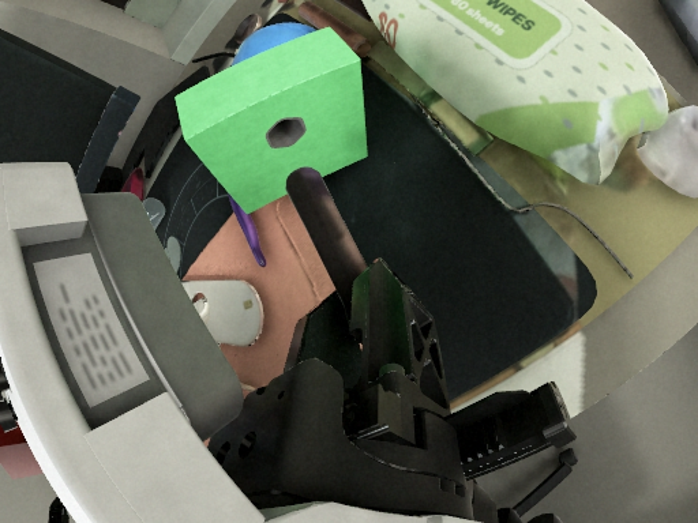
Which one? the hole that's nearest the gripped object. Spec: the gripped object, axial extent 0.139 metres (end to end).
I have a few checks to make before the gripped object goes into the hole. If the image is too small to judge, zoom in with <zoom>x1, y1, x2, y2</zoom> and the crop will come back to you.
<zoom>160, 90, 390, 320</zoom>
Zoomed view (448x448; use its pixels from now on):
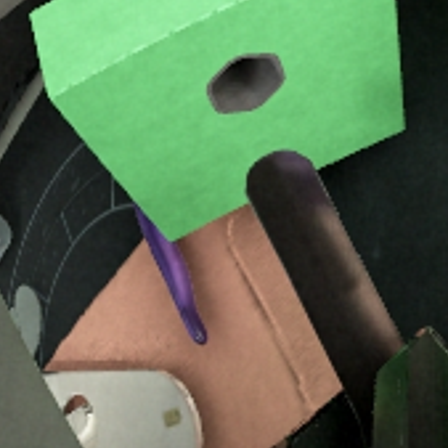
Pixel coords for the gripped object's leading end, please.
(273, 168)
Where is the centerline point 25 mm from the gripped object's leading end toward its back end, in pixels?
(310, 241)
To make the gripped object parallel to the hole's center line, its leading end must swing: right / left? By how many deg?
0 degrees
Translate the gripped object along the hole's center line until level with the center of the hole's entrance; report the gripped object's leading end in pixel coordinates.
(233, 90)
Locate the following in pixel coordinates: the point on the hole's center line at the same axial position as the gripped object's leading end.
(287, 162)
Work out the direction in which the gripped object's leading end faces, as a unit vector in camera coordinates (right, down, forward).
[-0.42, -0.82, 0.40]
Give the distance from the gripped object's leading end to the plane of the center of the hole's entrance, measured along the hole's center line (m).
0.030
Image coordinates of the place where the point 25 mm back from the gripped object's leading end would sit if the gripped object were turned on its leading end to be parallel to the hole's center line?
(313, 246)
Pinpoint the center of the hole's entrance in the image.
(246, 84)
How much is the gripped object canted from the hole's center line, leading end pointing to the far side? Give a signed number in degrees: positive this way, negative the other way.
6
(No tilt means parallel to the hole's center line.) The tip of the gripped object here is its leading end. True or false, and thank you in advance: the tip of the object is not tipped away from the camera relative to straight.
False
